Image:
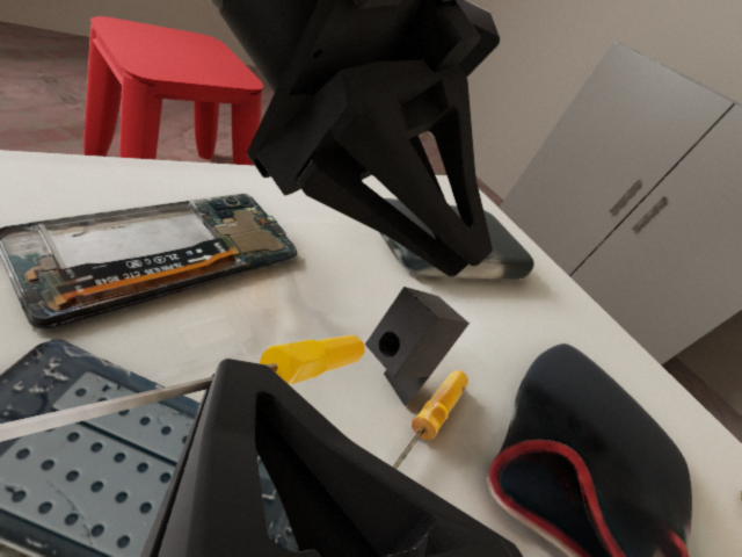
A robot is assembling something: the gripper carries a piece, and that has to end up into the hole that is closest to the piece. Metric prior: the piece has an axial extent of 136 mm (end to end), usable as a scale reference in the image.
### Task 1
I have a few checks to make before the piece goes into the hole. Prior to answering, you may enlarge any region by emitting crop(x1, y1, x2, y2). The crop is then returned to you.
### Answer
crop(230, 250, 440, 460)
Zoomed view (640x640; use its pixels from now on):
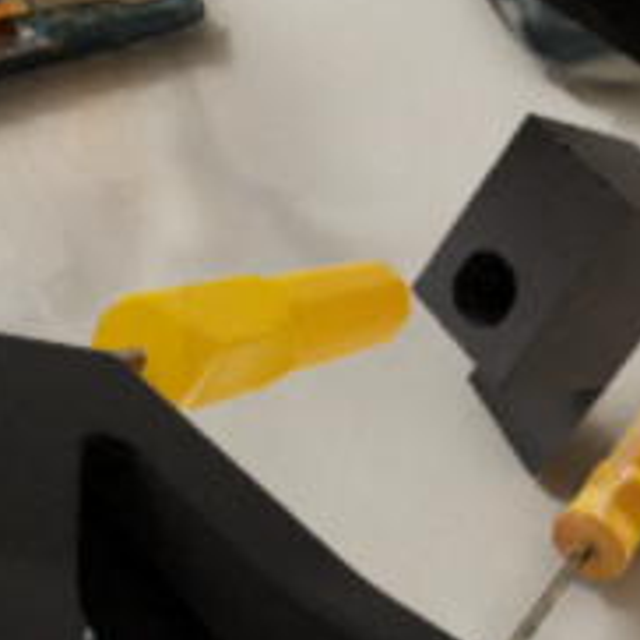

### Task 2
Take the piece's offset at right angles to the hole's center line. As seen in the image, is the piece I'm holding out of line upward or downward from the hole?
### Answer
downward

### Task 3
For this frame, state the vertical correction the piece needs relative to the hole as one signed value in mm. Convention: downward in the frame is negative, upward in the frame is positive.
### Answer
+2.7 mm

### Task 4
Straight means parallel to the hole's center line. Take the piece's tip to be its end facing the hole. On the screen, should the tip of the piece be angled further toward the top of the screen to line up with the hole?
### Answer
No

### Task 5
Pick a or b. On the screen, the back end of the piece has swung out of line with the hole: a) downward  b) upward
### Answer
a

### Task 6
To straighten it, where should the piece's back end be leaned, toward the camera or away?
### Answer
It should be leaned away from the camera.

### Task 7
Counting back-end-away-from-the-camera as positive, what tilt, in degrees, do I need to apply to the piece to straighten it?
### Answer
13 degrees

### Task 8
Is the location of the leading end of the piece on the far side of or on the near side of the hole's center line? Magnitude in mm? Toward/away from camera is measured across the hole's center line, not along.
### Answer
5.1 mm to the near side

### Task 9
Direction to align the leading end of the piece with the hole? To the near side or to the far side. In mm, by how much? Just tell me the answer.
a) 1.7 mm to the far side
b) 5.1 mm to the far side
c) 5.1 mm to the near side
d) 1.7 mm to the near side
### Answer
b
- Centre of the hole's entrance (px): (484, 289)
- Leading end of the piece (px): (380, 300)
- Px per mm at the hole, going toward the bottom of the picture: 6.3
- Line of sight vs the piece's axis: 30 deg
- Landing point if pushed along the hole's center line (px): (508, 308)
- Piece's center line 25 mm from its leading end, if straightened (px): (247, 292)
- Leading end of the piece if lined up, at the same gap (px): (355, 279)
